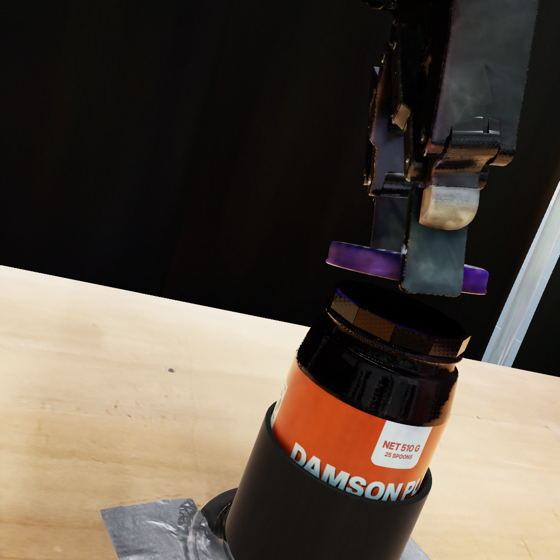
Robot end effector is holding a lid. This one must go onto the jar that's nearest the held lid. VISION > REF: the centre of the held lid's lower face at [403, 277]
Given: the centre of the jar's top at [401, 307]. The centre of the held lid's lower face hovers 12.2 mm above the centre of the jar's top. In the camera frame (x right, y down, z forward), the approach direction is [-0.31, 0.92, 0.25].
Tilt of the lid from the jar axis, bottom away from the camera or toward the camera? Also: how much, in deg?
toward, 7°
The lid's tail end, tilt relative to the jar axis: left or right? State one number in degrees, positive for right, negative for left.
-10
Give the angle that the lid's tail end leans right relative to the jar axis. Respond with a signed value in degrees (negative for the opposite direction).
-10
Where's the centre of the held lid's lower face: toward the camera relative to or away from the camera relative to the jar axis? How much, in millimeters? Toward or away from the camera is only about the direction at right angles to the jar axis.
away, 2 mm
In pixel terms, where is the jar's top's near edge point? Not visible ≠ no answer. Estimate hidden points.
[395, 324]
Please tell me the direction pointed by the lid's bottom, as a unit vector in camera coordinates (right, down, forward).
[-0.19, 0.98, 0.09]
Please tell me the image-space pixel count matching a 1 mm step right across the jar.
2.4
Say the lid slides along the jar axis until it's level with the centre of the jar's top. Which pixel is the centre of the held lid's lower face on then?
[393, 303]
